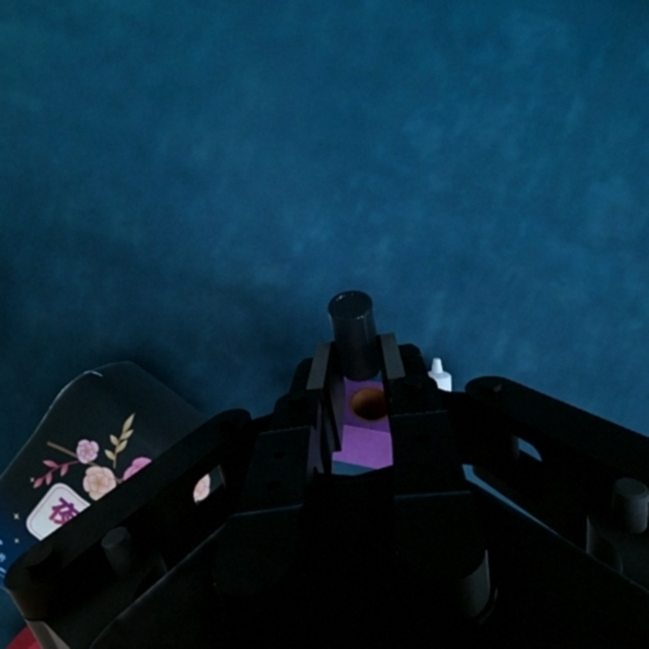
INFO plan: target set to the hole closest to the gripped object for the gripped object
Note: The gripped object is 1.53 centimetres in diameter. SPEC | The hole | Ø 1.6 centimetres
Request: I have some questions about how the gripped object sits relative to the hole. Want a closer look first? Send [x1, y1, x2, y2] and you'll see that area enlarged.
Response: [250, 300, 470, 520]
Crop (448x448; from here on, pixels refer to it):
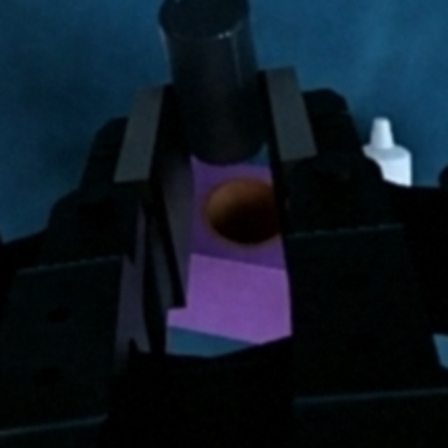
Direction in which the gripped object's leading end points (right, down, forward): [0.17, 0.72, 0.67]
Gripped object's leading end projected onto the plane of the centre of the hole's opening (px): [226, 202]
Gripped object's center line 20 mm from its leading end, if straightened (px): [225, 52]
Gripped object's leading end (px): [226, 134]
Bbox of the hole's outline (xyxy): [206, 180, 288, 243]
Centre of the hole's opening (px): [247, 211]

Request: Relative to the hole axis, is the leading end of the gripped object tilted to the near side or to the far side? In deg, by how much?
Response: 4° to the far side

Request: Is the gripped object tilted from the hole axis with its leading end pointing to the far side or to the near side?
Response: Far side

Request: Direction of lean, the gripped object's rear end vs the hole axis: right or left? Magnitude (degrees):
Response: 6° left

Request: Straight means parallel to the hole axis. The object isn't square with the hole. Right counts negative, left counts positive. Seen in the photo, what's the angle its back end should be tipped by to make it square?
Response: -6°
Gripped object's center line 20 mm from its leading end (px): [212, 58]
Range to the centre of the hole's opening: 18.3 cm

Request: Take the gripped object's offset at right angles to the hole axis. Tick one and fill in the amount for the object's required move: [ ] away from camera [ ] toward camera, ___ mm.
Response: Toward camera, 2 mm

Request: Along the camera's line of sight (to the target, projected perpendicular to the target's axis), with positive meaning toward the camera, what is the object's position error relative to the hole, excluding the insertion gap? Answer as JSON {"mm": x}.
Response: {"mm": -2}
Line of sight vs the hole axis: 40°
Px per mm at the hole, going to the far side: 3.9
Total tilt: 7°
